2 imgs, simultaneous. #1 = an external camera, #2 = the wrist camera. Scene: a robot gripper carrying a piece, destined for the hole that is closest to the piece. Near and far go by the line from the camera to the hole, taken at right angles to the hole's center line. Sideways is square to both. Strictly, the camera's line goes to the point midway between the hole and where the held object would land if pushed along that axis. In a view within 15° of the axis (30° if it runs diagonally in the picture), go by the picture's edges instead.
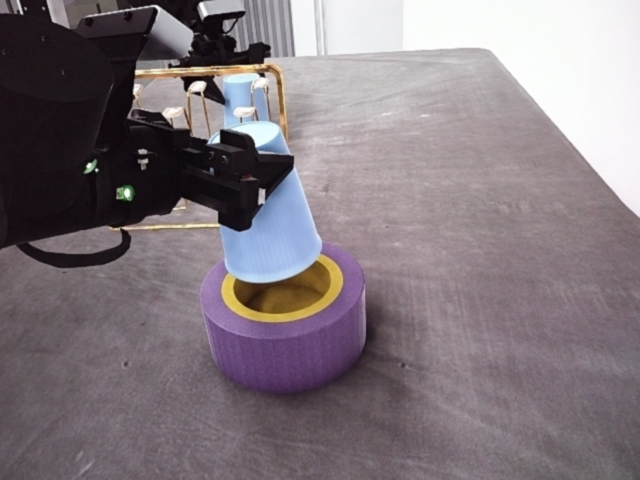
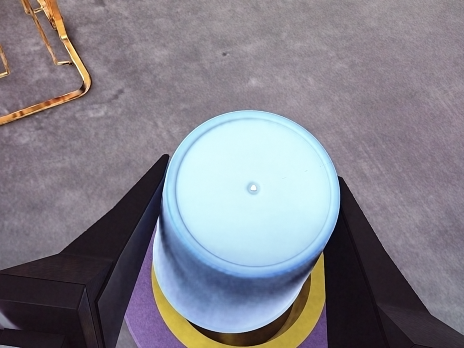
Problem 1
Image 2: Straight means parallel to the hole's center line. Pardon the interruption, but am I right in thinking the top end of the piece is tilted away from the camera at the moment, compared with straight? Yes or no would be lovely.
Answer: No
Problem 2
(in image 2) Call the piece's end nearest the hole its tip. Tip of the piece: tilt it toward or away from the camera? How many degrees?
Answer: Toward, 6°
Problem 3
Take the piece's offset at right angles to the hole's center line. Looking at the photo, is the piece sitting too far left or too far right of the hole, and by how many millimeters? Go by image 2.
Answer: Too far left, 10.4 mm
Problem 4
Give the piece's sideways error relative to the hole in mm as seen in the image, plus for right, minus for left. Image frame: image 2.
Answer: -10.4 mm
